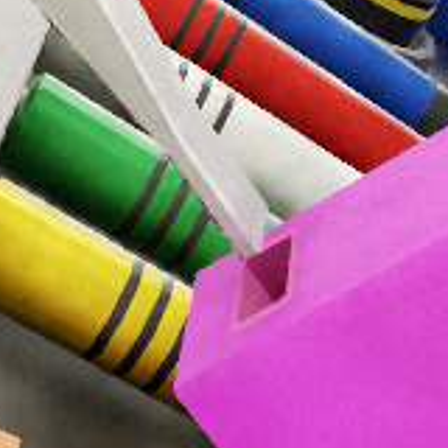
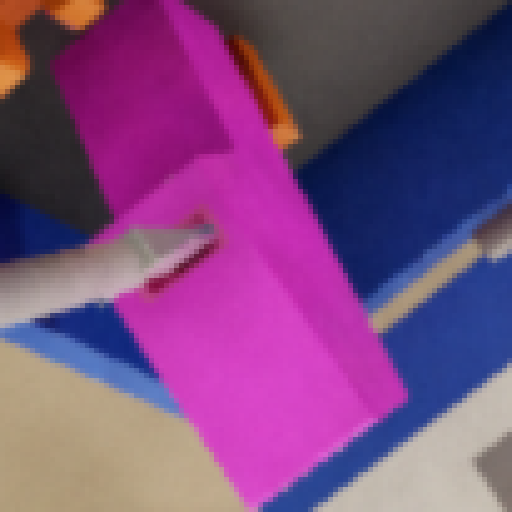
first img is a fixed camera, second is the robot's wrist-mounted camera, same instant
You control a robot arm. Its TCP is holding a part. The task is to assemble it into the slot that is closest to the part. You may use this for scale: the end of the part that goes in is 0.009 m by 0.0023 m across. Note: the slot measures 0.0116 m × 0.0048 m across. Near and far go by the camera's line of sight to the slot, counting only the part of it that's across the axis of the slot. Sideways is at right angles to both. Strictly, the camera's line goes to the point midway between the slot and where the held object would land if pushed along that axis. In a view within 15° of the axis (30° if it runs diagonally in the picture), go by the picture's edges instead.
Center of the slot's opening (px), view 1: (265, 278)
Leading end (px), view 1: (257, 236)
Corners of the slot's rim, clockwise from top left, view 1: (245, 261), (292, 233), (285, 296), (236, 324)
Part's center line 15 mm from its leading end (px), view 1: (147, 82)
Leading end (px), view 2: (188, 248)
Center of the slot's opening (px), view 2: (175, 254)
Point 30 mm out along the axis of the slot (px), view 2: (87, 278)
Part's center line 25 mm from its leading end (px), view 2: (119, 265)
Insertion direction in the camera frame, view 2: [0.37, 0.13, 0.92]
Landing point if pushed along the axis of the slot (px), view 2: (194, 246)
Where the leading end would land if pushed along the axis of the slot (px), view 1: (273, 259)

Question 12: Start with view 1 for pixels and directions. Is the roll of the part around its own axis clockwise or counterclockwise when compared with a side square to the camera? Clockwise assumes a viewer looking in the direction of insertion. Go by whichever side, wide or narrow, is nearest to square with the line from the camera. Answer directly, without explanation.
Clockwise

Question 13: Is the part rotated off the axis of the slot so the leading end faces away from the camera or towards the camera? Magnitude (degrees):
1° towards

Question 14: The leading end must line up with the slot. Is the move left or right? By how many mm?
1.5 mm left

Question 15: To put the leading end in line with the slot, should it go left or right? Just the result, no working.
Left

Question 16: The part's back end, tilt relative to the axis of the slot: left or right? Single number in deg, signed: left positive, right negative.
0

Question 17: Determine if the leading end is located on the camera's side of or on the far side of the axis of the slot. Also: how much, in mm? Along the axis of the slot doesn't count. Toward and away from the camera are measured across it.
2.4 mm to the far side
